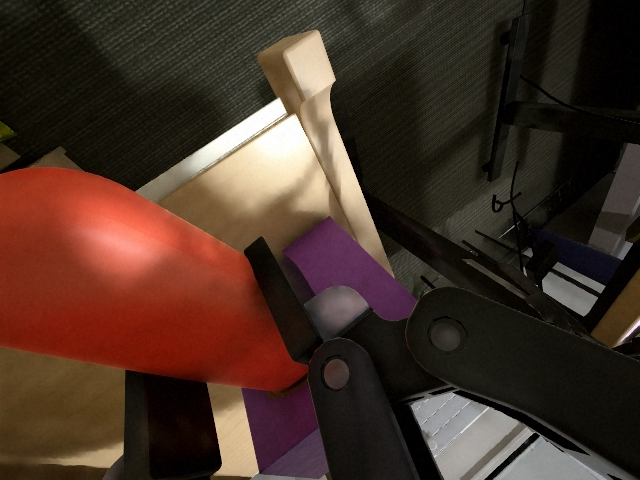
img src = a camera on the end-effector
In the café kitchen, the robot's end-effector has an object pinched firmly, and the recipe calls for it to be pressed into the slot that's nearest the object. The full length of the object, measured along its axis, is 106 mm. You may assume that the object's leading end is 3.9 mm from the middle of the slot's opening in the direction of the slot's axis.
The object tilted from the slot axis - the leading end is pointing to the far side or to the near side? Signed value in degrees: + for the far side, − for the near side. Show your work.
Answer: If it were straight, the object would be seen about 35° from end-on
It's seen about 30° from end-on
Its back end leans 35 - 30 = 5° to the near side, so its leading end points to the far side
Final answer: 5
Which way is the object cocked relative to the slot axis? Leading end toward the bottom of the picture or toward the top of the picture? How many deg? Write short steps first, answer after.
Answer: Leading end at (301, 349)
50 mm back along its center line: (222, 320)
If it were straight, that would be at (229, 294)
The difference has a component of 24.4 px toward the bottom of the picture
At about 3.49 px/mm, that's 24.4 / 3.49 = 7.0 mm
Its back end leans asin(7.0 / 50) = 8° that way, so its leading end points toward the top of the picture
Final answer: 8 deg up
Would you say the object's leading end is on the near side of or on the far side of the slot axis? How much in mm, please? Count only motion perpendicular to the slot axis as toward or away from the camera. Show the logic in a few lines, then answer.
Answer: Leading end at (301, 349), slot at (306, 351)
Gap along the axis ≈ 3.9 mm
Pushed straight in, it lands at (305, 352)
Its miss has a component of 0.2 px to the far side
Scale that way ≈ 1.86 px/mm
Offset = 0.2 / 1.86 = 0.1 mm
Final answer: 0.1 mm to the far side
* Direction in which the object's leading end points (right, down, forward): [0.42, 0.49, 0.76]
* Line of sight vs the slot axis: 34 deg
